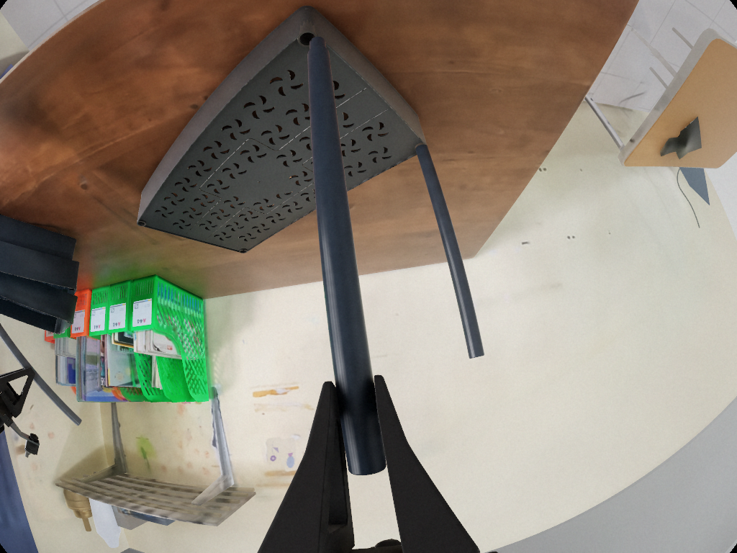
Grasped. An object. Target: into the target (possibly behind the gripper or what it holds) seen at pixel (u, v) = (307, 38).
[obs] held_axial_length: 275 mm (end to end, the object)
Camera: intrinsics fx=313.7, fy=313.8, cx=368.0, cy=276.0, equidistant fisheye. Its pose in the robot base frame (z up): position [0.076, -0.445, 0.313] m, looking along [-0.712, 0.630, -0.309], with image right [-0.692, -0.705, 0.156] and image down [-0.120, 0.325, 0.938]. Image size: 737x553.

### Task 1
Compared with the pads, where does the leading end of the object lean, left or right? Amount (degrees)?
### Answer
0 degrees
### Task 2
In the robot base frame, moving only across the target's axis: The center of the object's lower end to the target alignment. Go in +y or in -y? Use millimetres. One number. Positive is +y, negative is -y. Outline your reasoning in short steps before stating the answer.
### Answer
Move right ≈ -7.8 mm, along [-0.74, -0.68, 0.00]
Move away from the camera ≈ 5.2 mm, along [-0.68, 0.74, 0.00]
y: -7.8 × -0.68 + 5.2 × 0.74 = 9.2 mm
Final answer: 9.2
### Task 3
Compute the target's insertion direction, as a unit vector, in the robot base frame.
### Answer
[0.00, 0.00, -1.00]
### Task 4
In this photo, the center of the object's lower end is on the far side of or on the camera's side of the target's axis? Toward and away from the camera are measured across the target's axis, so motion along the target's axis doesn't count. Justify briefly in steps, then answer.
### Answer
Leading end at (317, 43), target at (307, 38)
Gap along the axis ≈ 19.4 mm
Pushed straight in, it lands at (316, 32)
Its miss has a component of 5.1 px towards the camera
Scale that way ≈ 0.98 px/mm
Offset = 5.1 / 0.98 = 5.2 mm
Final answer: Camera's side
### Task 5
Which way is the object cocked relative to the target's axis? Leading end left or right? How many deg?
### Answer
Right, 1 degree
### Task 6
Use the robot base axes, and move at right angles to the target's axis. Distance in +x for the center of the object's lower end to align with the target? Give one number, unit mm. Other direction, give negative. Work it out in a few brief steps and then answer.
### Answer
Move right ≈ -7.8 mm, along [-0.74, -0.68, 0.00]
Move away from the camera ≈ 5.2 mm, along [-0.68, 0.74, 0.00]
x: -7.8 × -0.74 + 5.2 × -0.68 = 2.2 mm
Final answer: 2.2
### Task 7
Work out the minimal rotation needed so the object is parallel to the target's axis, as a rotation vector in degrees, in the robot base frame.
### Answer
[1, 0, 0]
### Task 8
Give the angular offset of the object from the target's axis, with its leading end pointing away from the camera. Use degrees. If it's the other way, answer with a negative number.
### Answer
-1
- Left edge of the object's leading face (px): (309, 43)
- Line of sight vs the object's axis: 30 degrees
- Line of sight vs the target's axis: 28 degrees
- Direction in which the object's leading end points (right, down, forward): [-0.14, -0.95, 0.29]
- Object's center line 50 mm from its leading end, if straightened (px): (321, 76)
